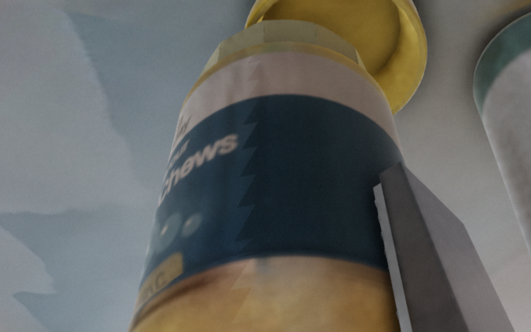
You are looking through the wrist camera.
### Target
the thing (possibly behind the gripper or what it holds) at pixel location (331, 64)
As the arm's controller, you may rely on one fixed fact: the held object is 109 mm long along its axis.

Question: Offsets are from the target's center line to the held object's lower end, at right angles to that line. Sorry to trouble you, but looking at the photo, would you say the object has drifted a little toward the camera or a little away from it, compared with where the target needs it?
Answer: away

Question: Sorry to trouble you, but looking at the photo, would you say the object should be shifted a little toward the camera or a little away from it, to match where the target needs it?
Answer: toward

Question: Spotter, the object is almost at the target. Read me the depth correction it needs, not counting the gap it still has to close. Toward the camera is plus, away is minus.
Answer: +3.7 mm

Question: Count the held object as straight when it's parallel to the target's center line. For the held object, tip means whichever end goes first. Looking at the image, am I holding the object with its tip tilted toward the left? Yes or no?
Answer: Yes

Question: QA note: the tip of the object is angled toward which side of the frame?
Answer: Left

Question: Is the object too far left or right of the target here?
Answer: left
